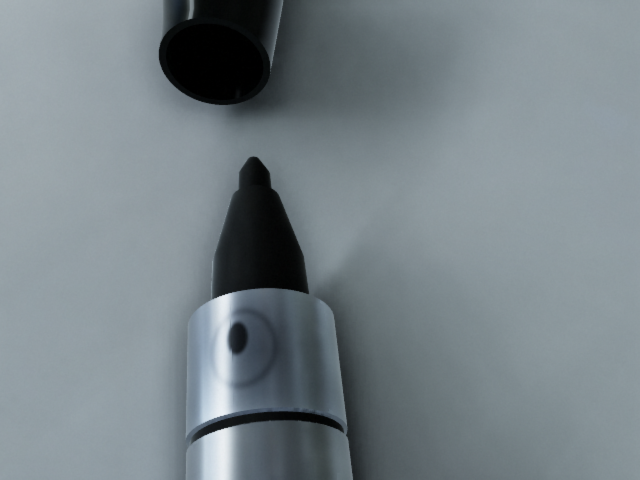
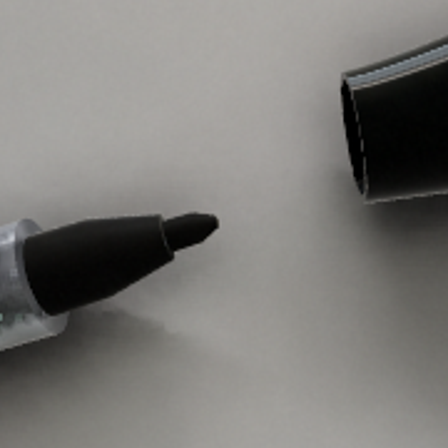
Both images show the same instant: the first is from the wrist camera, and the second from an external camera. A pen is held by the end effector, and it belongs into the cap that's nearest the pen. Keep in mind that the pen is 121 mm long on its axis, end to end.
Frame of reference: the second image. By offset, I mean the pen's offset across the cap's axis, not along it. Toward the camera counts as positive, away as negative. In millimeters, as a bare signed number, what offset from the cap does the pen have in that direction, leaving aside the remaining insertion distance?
1.9

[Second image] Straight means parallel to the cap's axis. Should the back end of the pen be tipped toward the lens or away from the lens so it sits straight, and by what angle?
Away from the lens, 2°

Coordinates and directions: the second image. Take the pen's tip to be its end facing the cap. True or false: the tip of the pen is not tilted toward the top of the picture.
False

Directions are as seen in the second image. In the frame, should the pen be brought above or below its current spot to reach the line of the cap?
Above
